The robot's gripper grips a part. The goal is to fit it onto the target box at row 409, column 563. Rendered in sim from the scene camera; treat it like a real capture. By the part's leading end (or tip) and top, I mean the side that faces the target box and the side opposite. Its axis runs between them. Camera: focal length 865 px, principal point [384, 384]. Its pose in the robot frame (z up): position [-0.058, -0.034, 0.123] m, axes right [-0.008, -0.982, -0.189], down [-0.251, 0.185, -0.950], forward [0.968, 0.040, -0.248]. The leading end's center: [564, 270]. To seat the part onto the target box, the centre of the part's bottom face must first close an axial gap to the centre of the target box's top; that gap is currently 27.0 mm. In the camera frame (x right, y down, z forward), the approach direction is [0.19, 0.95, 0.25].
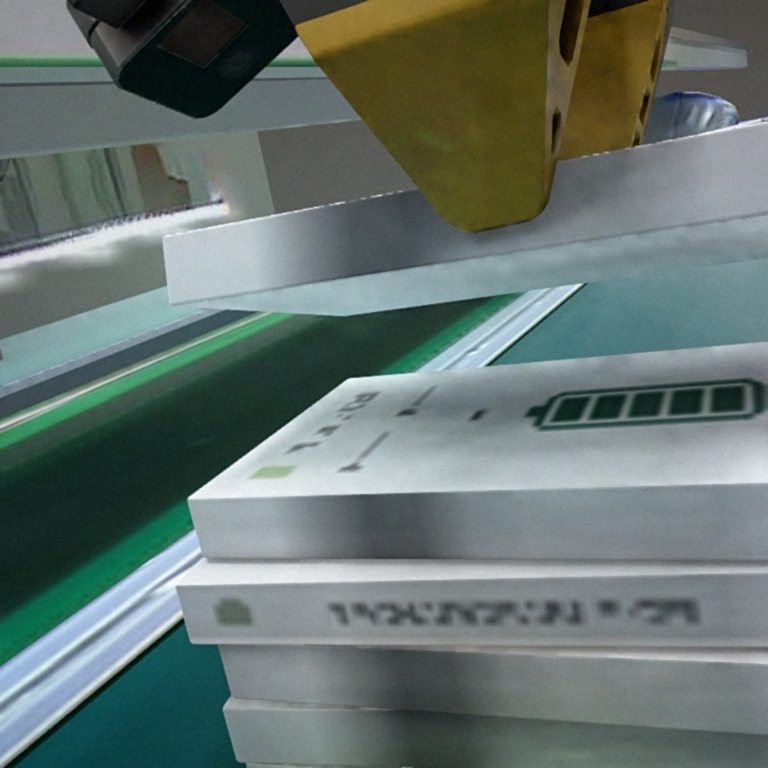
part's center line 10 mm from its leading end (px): [559, 219]
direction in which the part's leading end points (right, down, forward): [0.11, 0.99, 0.01]
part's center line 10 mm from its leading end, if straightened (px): [557, 219]
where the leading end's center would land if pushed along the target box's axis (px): [582, 400]
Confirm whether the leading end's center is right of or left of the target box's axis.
right
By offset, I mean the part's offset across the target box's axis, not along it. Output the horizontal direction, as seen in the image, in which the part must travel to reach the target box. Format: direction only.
left
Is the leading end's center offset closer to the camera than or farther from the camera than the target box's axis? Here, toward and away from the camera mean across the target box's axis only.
farther
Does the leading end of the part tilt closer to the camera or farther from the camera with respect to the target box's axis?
closer
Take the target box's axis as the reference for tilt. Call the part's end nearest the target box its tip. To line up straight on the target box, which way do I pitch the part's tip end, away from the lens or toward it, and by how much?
Away from the lens, 14.5°
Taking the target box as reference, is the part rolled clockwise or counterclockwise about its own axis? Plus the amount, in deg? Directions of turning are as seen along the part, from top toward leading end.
2.3° counterclockwise
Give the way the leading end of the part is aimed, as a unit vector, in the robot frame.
[-0.24, 0.08, -0.97]
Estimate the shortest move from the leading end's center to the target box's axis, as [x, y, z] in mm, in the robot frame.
[-3.9, 4.7, 0.0]
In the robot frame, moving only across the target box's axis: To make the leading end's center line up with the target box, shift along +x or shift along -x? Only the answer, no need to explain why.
-x
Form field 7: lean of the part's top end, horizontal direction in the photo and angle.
Right, 2.1°
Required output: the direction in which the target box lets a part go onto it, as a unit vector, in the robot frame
[0.00, 0.00, -1.00]
